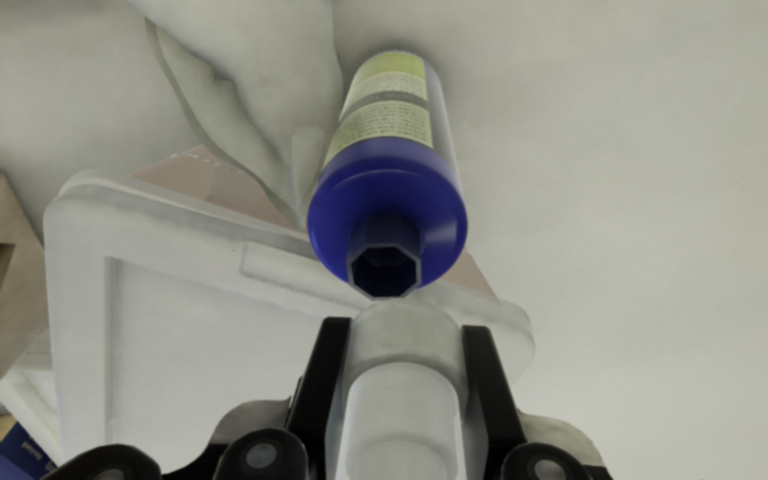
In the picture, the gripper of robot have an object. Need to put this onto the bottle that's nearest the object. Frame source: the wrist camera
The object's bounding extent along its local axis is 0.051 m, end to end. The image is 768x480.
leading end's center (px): (404,345)
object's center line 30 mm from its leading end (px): (401,461)
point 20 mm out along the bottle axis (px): (381,325)
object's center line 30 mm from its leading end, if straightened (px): (403,473)
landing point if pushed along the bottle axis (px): (404,278)
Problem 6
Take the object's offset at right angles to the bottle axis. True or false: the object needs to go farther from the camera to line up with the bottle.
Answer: False
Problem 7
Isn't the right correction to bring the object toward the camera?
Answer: Yes
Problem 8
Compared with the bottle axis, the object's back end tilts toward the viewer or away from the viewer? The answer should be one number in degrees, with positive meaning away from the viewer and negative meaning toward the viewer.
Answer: -7
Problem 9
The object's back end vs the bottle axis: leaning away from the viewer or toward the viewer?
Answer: toward
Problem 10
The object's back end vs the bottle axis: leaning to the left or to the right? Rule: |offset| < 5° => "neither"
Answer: neither
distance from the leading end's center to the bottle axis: 6 mm
